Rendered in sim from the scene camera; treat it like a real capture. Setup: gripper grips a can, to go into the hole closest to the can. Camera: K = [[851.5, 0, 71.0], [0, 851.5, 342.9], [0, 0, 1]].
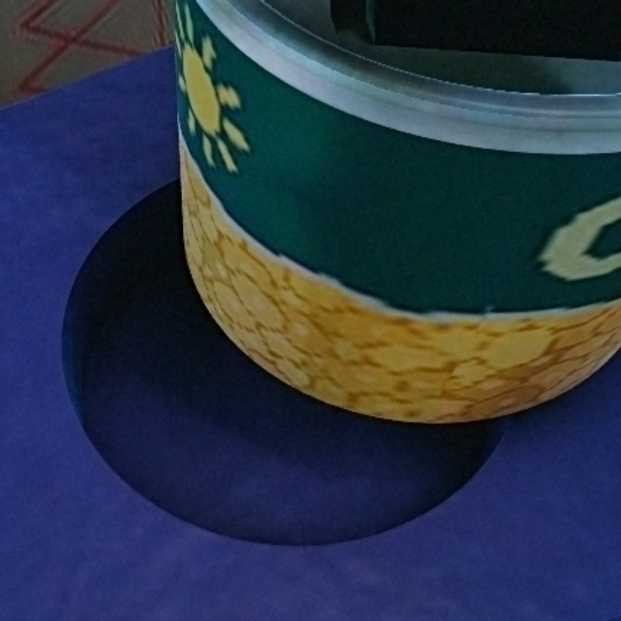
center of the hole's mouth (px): (279, 326)
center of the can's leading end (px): (404, 224)
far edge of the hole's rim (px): (315, 157)
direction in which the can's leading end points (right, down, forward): [0.15, 0.48, 0.87]
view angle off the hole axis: 31°
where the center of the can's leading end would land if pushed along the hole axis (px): (398, 247)

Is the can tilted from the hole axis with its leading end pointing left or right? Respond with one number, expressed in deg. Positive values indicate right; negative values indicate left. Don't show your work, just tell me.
-2

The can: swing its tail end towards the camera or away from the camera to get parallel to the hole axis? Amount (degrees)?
0°

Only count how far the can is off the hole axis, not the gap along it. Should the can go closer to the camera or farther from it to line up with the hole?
Closer
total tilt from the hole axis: 2°
